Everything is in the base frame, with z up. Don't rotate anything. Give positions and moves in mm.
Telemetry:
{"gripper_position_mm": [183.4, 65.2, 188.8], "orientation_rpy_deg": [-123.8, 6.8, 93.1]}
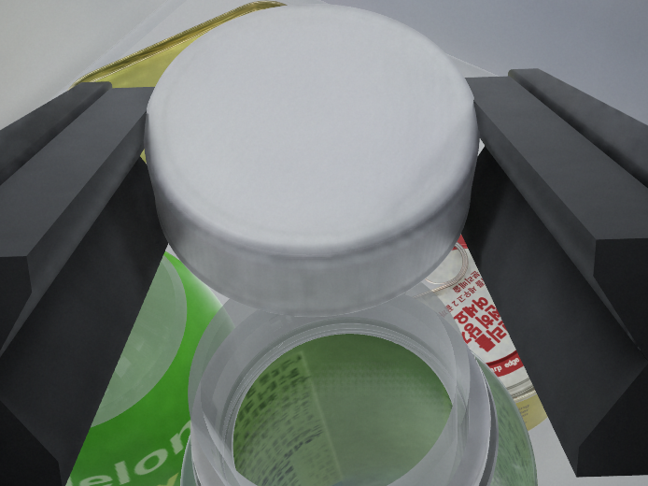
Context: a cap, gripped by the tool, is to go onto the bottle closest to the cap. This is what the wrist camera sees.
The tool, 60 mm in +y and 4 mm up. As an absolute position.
[183.4, 125.2, 192.8]
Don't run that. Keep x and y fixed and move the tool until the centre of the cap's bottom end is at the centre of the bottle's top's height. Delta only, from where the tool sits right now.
[0.0, 0.0, -9.4]
